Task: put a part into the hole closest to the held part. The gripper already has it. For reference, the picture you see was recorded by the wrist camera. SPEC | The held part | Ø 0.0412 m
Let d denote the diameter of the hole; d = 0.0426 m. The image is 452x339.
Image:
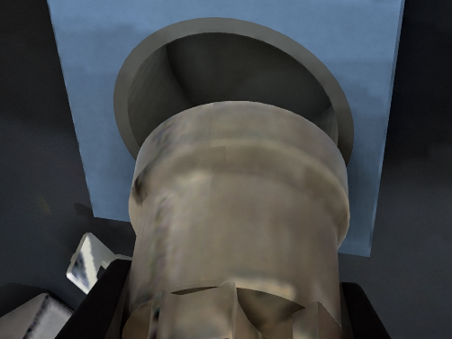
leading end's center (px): (240, 178)
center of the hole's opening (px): (229, 127)
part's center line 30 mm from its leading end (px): (231, 315)
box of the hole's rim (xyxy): [127, 32, 337, 207]
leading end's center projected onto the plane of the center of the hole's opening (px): (247, 156)
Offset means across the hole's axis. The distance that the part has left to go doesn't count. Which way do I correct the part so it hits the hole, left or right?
left
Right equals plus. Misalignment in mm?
5.1 mm
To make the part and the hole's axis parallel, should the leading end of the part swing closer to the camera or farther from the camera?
farther
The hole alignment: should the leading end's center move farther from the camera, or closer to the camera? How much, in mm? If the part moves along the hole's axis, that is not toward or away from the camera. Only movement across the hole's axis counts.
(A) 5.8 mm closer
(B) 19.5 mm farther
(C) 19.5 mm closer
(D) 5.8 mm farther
A
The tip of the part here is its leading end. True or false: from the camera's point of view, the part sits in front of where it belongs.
False
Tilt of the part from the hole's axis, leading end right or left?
left
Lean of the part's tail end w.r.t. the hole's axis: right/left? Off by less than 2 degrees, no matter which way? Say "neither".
right
